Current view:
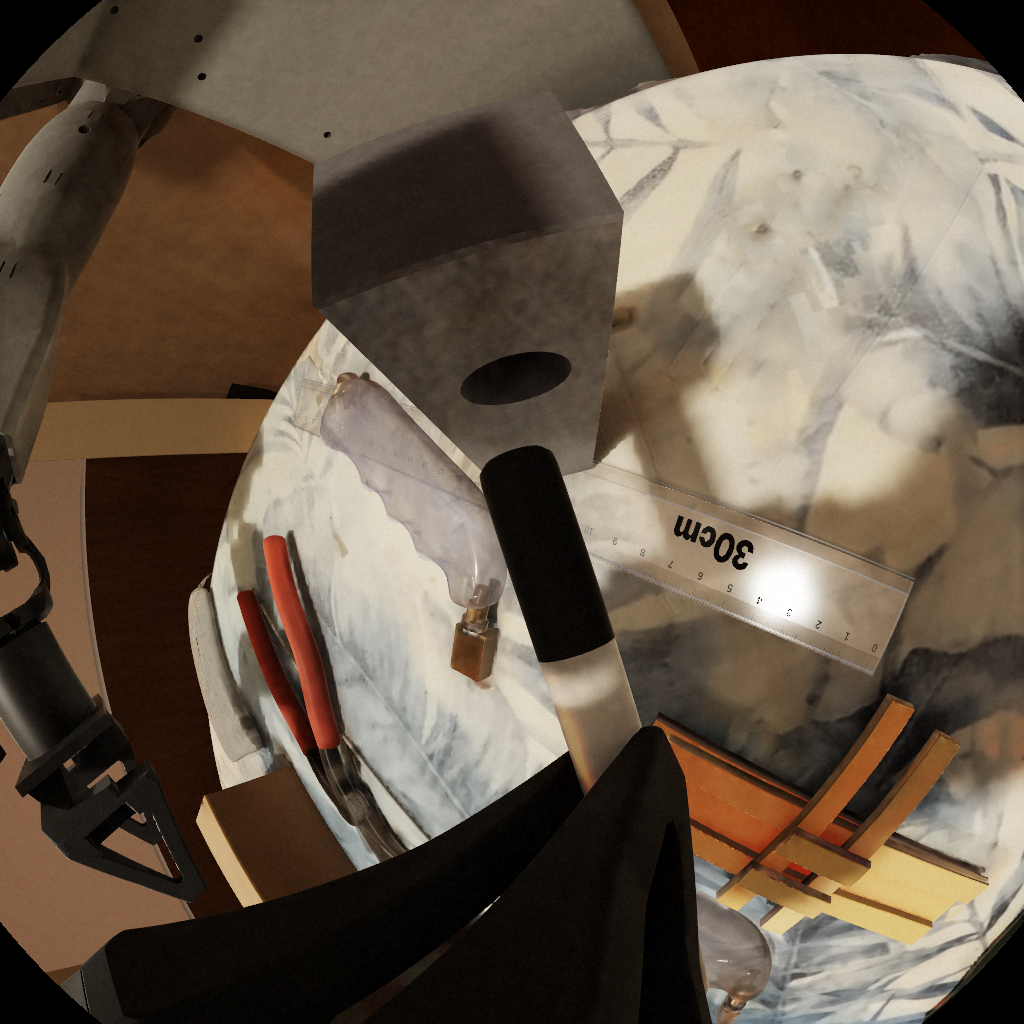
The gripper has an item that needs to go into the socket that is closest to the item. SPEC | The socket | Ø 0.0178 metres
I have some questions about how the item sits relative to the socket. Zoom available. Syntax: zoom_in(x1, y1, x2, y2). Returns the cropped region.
zoom_in(250, 320, 850, 920)
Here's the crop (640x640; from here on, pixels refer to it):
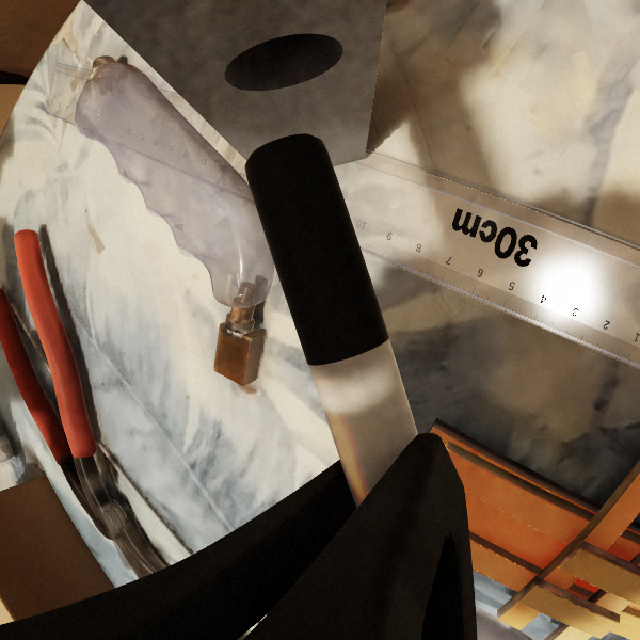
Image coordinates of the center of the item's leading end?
(281, 147)
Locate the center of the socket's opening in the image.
(284, 64)
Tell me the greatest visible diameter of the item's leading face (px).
82
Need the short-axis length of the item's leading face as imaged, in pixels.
21
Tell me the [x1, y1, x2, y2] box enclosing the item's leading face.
[242, 130, 320, 162]
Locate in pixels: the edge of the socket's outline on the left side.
(225, 80)
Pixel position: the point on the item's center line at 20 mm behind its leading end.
(325, 279)
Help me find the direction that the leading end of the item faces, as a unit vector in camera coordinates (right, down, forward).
[-0.31, -0.94, 0.15]
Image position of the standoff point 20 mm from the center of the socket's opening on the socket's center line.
(317, 195)
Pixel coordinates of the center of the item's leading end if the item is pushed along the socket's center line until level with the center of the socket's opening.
(264, 76)
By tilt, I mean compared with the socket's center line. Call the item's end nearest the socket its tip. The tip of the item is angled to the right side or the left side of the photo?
It is angled to the left side.
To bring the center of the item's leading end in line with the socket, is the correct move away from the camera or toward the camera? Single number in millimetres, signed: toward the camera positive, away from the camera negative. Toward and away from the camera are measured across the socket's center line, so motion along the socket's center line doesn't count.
2.3
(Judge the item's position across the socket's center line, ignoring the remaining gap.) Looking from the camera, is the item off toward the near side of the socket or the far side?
Far side
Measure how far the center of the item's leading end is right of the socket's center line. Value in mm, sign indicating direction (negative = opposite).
-3.4
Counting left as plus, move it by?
-3.4 mm
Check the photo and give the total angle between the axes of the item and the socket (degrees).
5
